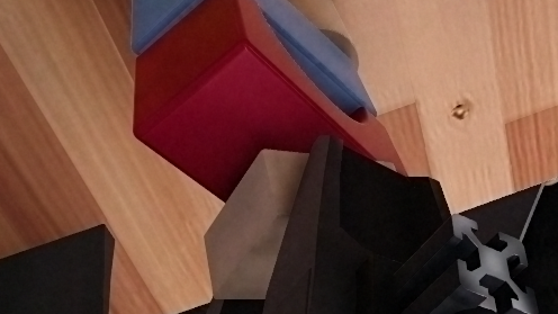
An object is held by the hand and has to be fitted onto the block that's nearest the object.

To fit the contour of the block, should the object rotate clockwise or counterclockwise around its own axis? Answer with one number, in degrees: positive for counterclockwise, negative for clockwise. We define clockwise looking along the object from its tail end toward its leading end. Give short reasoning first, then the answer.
Across its leading end, its midline runs from (229, 194) to (359, 202)
Matched to the block, that would run from (252, 173) to (337, 220)
So it's rolled about 27° counterclockwise
So: -27
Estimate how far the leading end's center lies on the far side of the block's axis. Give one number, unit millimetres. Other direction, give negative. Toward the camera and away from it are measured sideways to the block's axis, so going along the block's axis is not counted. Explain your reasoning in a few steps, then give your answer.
Leading end at (298, 198), block at (290, 173)
Gap along the axis ≈ 6.0 mm
Pushed straight on, it lands at (292, 179)
Its miss has a component of 5.7 px farther from the camera
Scale that way ≈ 3.65 px/mm
Offset = 5.7 / 3.65 = 1.6 mm
So: +1.6
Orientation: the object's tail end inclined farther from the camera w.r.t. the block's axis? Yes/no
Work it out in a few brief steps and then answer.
If it were straight, the object would be seen about 44° from end-on
It's seen about 59° from end-on
Its tail end leans 59 - 44 = 15° farther from the camera, so its leading end points closer to the camera
So: Yes
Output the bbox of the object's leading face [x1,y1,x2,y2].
[201, 147, 395, 240]
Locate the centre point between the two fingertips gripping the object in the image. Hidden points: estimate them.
(316, 219)
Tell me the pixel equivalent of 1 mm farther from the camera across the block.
3.7
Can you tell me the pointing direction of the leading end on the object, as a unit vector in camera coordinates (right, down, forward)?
[-0.26, -0.70, 0.67]
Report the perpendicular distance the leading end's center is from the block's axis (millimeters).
1.6 mm
